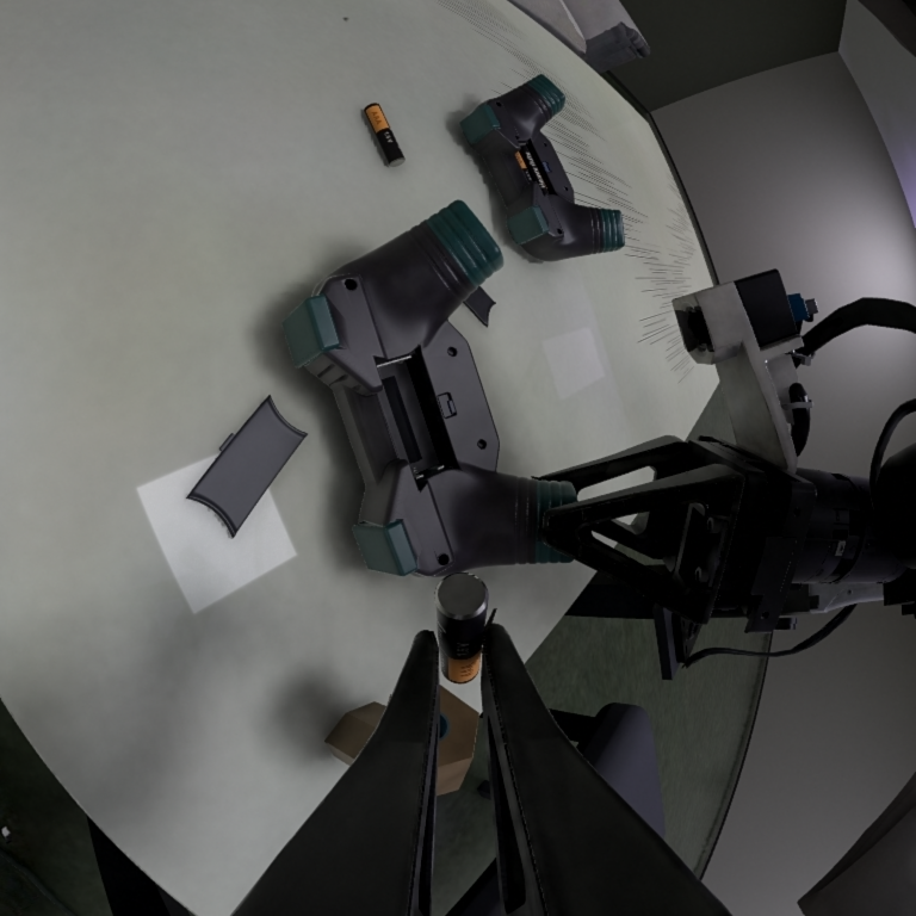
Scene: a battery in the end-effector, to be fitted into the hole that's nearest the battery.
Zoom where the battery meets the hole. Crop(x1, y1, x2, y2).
crop(320, 550, 620, 850)
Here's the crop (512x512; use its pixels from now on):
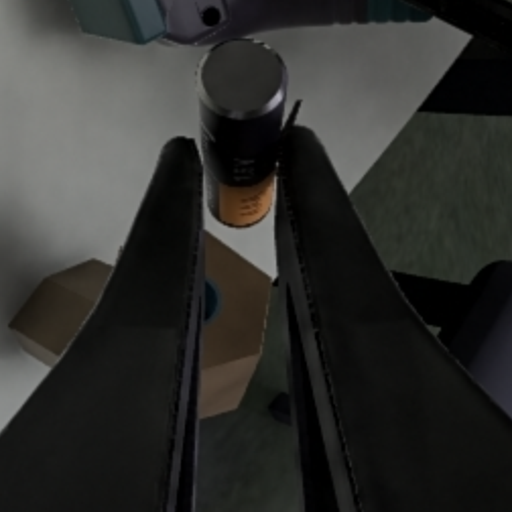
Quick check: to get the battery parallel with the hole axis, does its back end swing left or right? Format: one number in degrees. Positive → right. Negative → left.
5
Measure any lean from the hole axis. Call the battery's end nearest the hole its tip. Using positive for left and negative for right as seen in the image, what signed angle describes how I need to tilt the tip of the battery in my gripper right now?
5°
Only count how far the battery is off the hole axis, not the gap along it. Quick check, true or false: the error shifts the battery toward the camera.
False
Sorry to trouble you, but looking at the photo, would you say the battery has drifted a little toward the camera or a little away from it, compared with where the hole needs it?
away
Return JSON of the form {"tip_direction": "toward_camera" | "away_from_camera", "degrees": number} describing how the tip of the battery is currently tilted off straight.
{"tip_direction": "away_from_camera", "degrees": 18}
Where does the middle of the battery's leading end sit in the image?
[239, 201]
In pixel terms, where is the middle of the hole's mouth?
[188, 299]
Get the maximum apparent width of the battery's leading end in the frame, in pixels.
63
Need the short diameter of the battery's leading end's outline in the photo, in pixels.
57
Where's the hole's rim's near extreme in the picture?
[181, 323]
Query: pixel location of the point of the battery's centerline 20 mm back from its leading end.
[240, 156]
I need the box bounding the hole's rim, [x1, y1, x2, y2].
[158, 274, 217, 324]
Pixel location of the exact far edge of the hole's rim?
[194, 275]
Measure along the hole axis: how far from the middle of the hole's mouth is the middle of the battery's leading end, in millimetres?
31.0 mm
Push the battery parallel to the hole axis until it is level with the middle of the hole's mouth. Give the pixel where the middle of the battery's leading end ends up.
[215, 291]
